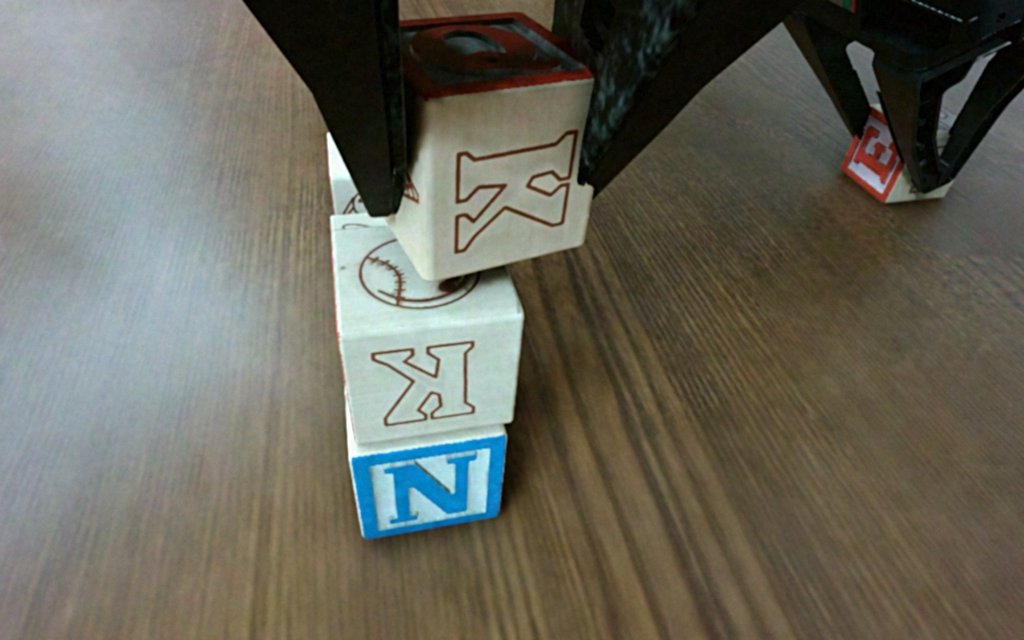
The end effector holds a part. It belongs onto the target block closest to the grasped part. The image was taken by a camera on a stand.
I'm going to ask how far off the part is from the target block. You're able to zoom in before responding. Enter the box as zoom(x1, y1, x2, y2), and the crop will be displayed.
zoom(250, 0, 710, 460)
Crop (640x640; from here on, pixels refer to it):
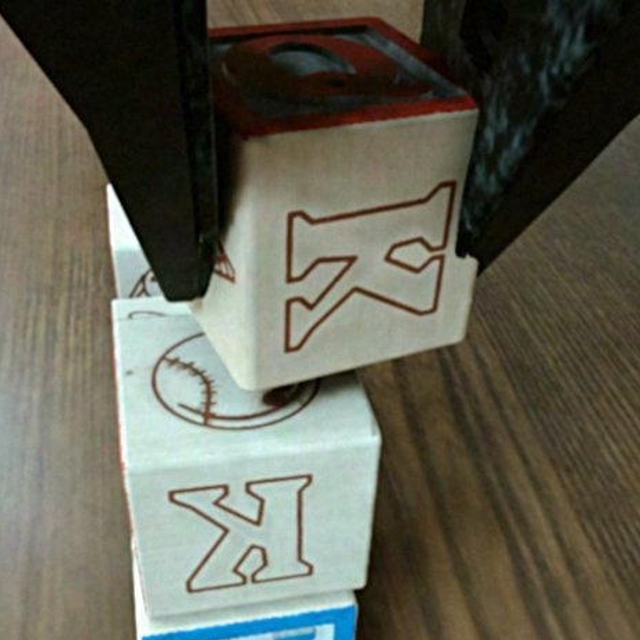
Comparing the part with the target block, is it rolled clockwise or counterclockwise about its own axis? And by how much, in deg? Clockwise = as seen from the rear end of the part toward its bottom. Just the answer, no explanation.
counterclockwise, 13°
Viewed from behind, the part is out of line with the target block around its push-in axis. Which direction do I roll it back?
Clockwise
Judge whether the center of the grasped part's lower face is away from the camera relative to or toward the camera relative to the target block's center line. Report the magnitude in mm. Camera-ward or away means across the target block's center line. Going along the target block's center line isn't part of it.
away, 6.6 mm
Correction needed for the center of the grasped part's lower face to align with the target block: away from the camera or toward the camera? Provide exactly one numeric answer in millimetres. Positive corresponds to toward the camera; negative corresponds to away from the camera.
6.6
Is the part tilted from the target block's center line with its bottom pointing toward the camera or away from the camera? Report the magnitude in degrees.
toward, 1°
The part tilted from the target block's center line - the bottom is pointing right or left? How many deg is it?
left, 1°
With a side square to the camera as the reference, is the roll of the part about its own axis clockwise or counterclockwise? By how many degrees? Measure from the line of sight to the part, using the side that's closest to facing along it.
counterclockwise, 26°
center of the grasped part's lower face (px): (309, 303)
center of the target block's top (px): (238, 371)
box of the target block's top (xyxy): [110, 297, 384, 464]
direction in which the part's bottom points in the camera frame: [-0.08, 0.75, 0.66]
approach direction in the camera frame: [-0.07, 0.74, 0.67]
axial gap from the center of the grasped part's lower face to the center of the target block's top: 5.8 mm
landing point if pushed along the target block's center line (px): (308, 340)
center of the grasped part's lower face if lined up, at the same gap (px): (237, 333)
